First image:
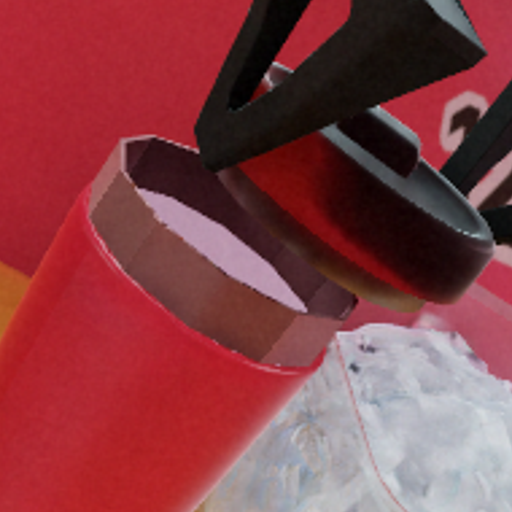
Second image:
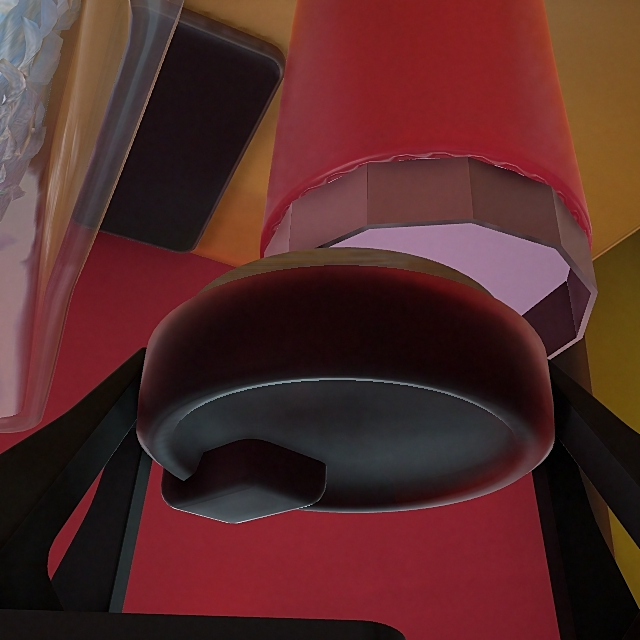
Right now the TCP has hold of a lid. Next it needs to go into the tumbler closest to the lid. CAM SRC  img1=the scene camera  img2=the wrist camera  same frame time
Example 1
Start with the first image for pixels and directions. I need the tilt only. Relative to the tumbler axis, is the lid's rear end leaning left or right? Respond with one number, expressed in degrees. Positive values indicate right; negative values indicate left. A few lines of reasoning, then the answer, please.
Leading end at (319, 225)
30 mm back along its center line: (385, 138)
If it were straight, that would be at (386, 139)
The difference has a component of 0.9 px left
At about 3.76 px/mm, that's 0.9 / 3.76 = 0.2 mm
Its rear end leans asin(0.2 / 30) = 0° that way
Answer: 0
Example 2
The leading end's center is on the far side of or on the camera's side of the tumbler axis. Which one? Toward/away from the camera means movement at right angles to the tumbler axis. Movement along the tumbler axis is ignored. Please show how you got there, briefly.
The first image: leading end at (319, 225), tumbler at (241, 222)
The second image: leading end at (344, 343), tumbler at (423, 321)
Let g be the gap along the axis, d the offset away from the first image's camera, and s the offset to the right in the first image
s ≈ 17.3 mm
In the first image it looks 11.9 mm out along the axis: 0.95 g + 0.31 d - 0.01 s = 11.9
In the second image it looks -17.8 mm across the axis (right is positive): -0.81 d - 0.59 s = -17.8
Solving: g = 9.6 mm, d = 9.4 mm
Answer: Far side
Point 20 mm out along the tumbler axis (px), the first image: (285, 163)
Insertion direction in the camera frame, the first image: [-0.61, 0.73, 0.30]
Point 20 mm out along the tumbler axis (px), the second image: (427, 398)
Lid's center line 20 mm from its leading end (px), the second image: (342, 427)
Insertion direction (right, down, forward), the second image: [0.03, -0.86, 0.52]
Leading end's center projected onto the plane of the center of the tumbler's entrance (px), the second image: (344, 306)
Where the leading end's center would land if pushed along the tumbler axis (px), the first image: (298, 252)
